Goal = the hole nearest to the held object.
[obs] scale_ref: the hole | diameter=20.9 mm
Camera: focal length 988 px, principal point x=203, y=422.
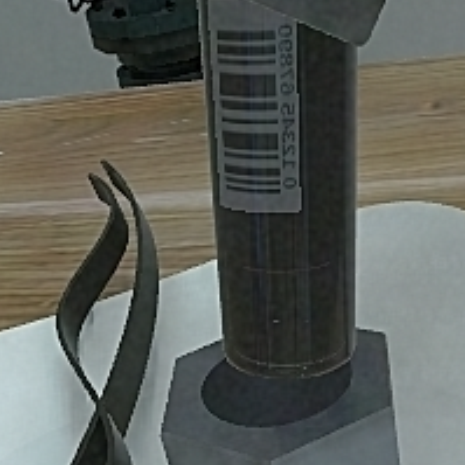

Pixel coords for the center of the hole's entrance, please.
x=275, y=380
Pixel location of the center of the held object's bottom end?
x=289, y=353
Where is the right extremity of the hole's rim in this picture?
x=351, y=365
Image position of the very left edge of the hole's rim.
x=201, y=394
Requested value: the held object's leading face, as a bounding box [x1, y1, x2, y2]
[224, 327, 355, 383]
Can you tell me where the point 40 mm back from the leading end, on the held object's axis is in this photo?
x=279, y=48
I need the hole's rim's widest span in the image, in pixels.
153 px
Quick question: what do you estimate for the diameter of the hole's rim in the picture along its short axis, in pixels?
85 px
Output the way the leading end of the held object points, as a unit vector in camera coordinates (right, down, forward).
[0.07, 0.87, 0.48]
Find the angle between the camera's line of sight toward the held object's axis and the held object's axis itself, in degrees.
65°
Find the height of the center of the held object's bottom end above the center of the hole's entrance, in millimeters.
2.0 mm
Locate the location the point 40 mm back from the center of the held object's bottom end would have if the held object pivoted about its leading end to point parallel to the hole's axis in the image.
x=236, y=64
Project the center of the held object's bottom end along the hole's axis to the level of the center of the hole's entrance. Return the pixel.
x=291, y=365
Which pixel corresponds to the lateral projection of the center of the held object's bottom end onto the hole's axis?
x=273, y=368
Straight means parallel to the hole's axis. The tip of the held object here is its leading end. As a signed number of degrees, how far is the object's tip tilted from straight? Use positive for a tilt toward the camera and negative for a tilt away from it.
+7°
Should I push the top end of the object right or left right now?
Left
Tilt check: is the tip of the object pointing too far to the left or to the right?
left
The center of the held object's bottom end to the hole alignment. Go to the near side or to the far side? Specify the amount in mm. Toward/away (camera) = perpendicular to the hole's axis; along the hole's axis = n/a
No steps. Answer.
Near side, 2.9 mm
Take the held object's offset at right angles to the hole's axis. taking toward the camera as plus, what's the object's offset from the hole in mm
-2.9 mm
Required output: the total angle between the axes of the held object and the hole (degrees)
10°
